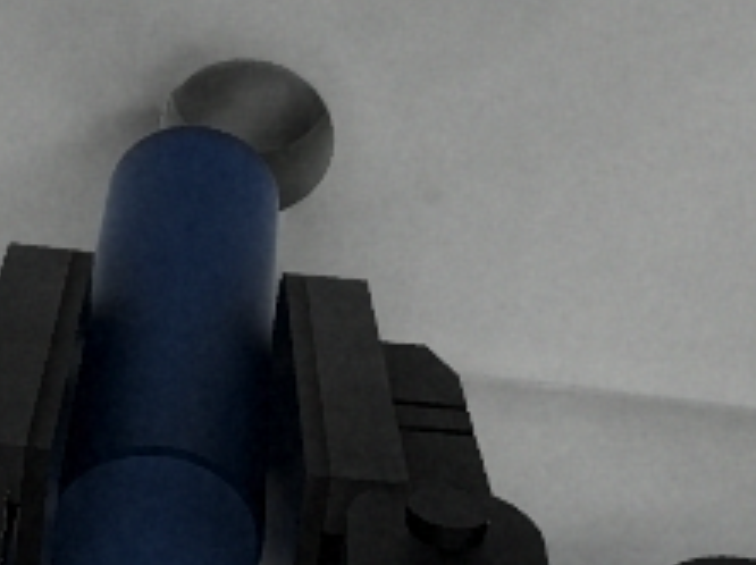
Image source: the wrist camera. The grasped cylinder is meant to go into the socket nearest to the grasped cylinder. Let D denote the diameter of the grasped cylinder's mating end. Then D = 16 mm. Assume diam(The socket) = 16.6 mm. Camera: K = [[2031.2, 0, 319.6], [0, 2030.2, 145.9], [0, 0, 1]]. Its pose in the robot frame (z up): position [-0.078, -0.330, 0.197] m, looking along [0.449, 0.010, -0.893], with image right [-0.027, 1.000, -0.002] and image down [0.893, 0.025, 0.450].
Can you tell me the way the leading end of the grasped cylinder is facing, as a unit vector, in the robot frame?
[-0.02, 0.00, -1.00]

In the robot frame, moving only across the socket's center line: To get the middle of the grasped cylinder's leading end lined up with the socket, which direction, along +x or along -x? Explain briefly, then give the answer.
Move right ≈ 4.4 mm, along [0.08, 1.00, 0.00]
Move to the far side ≈ -2.5 mm, along [1.00, -0.08, 0.00]
x: 4.4 × 0.08 + -2.5 × 1.0 = -2.1 mm
So: -x

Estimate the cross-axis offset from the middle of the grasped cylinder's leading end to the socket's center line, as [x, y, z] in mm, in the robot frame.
[-2.1, 4.6, 0.0]

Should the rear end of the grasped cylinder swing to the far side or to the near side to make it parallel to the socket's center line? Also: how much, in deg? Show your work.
If it were straight, the grasped cylinder would be seen about 28° from end-on
It's seen about 30° from end-on
Its rear end leans 30 - 28 = 2° to the far side, so its leading end points to the near side
So: Near side, 2 deg

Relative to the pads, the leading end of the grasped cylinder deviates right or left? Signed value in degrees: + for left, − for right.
-1

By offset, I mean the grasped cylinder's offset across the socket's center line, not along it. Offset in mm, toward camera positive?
-2.5 mm

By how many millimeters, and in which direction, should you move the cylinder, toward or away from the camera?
2.5 mm toward the camera

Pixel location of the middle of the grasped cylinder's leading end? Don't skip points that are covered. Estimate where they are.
(193, 199)

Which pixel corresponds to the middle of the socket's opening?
(246, 139)

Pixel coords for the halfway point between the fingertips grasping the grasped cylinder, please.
(172, 409)

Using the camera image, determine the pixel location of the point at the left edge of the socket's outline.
(158, 131)

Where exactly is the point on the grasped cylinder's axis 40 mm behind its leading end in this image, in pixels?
(164, 457)

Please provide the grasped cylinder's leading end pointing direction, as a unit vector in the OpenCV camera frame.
[0.00, -0.47, 0.88]

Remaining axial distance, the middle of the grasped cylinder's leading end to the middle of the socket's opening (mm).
8.4 mm

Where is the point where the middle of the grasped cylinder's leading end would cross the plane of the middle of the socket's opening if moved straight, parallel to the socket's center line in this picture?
(198, 158)
